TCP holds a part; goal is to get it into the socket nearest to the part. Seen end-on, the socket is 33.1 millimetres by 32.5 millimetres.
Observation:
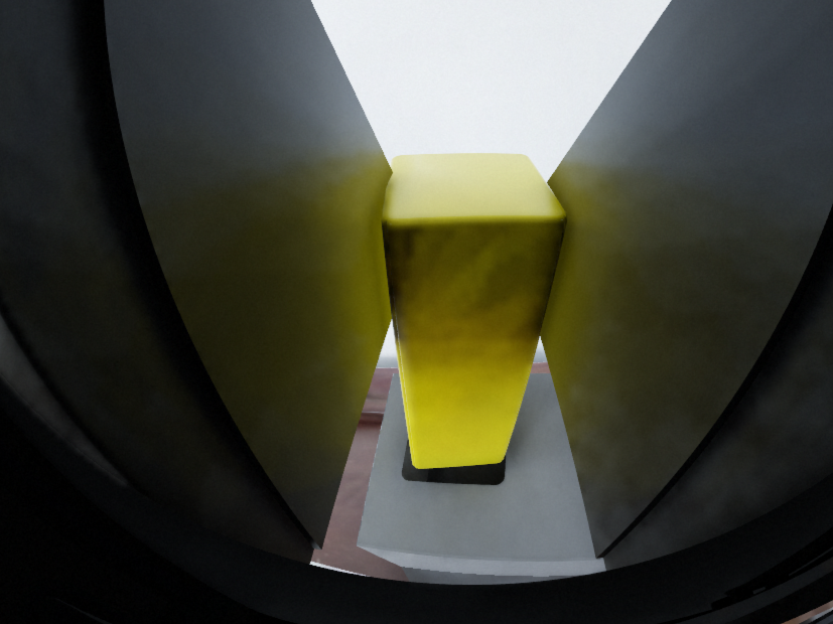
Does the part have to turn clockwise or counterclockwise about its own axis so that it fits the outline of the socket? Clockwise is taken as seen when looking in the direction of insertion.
Clockwise
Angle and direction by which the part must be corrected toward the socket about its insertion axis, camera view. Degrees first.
12° clockwise
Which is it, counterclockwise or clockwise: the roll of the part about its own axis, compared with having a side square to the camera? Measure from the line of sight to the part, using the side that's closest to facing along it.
Counterclockwise
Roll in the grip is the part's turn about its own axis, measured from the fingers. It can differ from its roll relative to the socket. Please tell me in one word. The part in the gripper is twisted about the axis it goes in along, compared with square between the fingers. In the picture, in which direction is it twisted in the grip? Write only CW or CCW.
CCW
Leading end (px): [454, 427]
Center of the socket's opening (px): [456, 435]
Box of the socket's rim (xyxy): [400, 391, 508, 485]
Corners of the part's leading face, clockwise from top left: [409, 394], [491, 389], [505, 463], [412, 470]
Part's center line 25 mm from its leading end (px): [457, 380]
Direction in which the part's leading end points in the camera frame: [-0.03, 0.71, 0.70]
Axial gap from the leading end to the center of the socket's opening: 5.8 mm
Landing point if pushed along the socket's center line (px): [457, 435]
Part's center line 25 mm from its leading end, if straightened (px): [440, 385]
